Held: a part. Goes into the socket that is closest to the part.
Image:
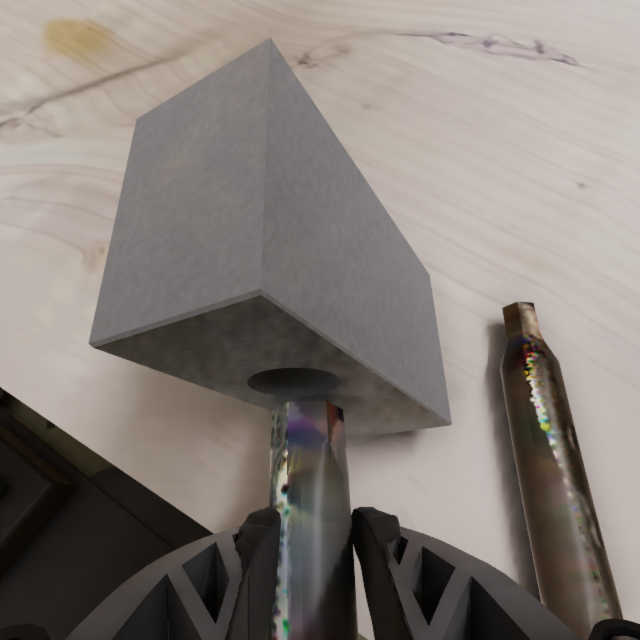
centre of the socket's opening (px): (294, 383)
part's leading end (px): (307, 410)
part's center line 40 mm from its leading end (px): (312, 589)
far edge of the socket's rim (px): (295, 396)
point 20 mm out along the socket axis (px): (294, 473)
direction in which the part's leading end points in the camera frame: [-0.04, -0.89, 0.46]
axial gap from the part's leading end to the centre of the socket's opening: 2.6 mm
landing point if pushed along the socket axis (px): (307, 400)

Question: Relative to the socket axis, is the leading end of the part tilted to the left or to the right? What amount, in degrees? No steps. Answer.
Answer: left, 1 degree

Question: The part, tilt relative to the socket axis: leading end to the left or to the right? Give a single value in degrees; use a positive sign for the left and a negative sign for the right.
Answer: 1

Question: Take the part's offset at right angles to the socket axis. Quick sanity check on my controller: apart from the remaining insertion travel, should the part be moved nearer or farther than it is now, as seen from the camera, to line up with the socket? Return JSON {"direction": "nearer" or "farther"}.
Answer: {"direction": "nearer"}

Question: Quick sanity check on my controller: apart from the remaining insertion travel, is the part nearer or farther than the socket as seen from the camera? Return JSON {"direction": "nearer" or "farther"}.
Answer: {"direction": "farther"}

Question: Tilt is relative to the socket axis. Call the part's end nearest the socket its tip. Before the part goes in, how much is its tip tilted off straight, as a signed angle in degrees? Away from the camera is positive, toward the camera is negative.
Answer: +2°
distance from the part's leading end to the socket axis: 15.2 mm
